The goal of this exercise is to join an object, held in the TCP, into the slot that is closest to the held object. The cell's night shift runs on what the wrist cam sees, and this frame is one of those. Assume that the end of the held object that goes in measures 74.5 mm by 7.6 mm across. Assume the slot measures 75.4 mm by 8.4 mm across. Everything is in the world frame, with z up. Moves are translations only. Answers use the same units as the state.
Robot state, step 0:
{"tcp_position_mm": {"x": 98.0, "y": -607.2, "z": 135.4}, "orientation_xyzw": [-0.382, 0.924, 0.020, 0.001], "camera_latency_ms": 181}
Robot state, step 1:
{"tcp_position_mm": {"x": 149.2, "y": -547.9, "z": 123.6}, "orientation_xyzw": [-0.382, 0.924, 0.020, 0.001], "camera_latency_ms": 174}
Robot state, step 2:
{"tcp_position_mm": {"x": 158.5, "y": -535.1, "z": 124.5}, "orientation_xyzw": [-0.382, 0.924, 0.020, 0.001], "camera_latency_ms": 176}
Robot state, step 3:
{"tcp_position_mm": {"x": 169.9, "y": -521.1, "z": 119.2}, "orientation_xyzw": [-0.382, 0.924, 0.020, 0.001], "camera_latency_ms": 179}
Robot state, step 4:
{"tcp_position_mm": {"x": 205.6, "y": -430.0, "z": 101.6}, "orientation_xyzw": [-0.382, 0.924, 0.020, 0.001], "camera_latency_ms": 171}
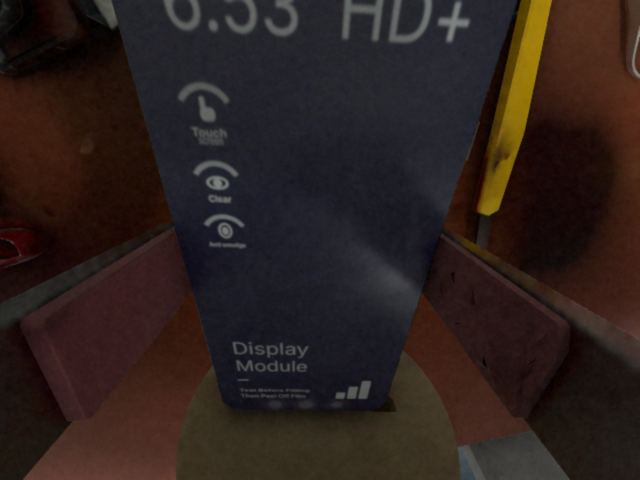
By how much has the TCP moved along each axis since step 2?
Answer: {"x": 47.1, "y": 105.1, "z": -22.9}
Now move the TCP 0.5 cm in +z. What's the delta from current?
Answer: {"x": 0.0, "y": 0.0, "z": 5.0}
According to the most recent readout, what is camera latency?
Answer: 171 ms
